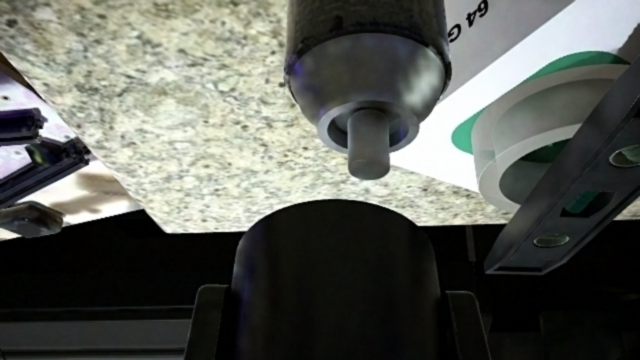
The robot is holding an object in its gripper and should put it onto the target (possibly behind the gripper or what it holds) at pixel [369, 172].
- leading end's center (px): (334, 264)
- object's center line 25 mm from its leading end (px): (334, 353)
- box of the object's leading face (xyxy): [236, 197, 434, 317]
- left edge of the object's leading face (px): (236, 266)
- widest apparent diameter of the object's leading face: 198 px
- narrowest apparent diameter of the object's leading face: 119 px
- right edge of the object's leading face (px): (434, 263)
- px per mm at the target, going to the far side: 1.7
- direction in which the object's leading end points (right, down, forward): [0.02, -0.71, 0.70]
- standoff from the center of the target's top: 28 mm
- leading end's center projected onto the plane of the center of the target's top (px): (335, 172)

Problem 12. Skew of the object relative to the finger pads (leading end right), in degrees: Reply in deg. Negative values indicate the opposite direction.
0

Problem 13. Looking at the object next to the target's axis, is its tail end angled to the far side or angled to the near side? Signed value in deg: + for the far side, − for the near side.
-16

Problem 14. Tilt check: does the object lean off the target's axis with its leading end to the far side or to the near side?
far side

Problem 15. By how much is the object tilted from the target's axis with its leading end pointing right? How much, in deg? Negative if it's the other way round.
-1
